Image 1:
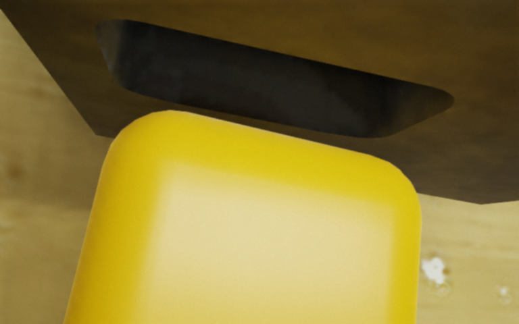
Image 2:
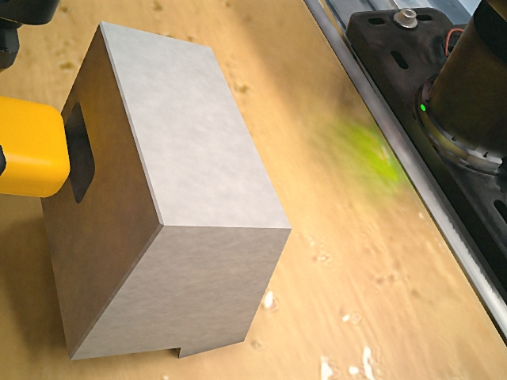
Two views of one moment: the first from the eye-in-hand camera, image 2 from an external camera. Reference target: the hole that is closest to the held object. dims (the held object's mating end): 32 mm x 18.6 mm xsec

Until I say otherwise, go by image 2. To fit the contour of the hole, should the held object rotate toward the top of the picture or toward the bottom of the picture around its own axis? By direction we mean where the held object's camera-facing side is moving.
up
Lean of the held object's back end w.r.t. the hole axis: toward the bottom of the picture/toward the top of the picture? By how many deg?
2.9° up
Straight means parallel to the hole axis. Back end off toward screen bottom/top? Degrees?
Toward screen top, 2.9°
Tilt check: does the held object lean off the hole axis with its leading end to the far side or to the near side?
far side
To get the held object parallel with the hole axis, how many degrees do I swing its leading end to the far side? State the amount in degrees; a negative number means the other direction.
-1.8
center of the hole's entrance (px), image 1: (269, 93)
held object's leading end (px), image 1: (269, 144)
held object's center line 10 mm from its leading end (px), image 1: (254, 241)
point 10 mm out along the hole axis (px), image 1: (255, 188)
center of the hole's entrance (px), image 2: (77, 152)
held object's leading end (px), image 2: (62, 153)
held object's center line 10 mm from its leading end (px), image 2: (31, 148)
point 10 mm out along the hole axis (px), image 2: (47, 149)
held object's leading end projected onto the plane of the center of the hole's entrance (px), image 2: (77, 154)
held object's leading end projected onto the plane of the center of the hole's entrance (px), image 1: (276, 96)
